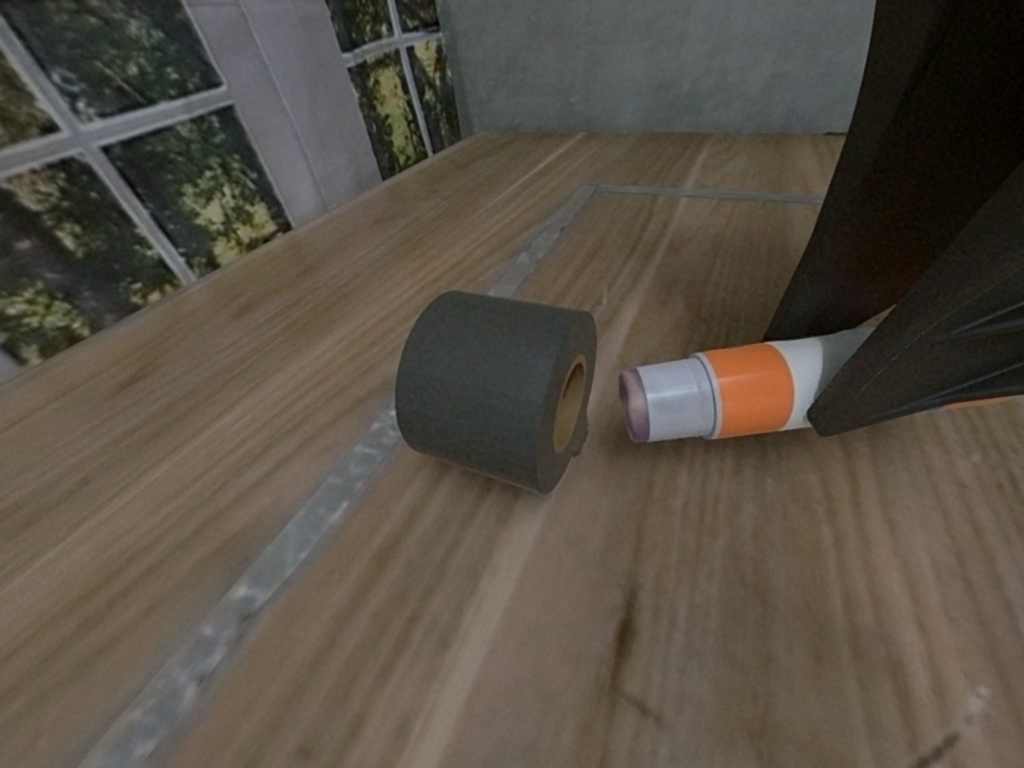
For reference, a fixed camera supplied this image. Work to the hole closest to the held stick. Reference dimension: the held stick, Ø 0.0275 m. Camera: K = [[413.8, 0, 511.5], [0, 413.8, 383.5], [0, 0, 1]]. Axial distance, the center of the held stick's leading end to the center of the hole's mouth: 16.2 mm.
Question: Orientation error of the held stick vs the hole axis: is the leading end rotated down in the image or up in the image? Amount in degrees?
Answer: down, 22°

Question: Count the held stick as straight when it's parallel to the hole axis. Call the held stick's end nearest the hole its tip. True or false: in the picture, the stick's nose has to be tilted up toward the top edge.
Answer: True

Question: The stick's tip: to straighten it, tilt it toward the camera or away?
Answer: Away, by 14°.

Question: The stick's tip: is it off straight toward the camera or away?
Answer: Toward, by 14°.

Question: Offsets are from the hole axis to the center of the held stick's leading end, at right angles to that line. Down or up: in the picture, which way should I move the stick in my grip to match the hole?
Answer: down

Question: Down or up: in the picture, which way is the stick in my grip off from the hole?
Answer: up
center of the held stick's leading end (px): (622, 407)
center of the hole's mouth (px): (571, 404)
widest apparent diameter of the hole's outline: 85 px
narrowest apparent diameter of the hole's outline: 19 px
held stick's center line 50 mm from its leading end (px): (786, 384)
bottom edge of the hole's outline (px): (561, 445)
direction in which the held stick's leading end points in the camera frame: [-0.98, 0.15, 0.12]
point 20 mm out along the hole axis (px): (631, 419)
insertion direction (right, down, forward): [-0.91, -0.22, 0.36]
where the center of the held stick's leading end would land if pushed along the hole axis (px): (574, 395)
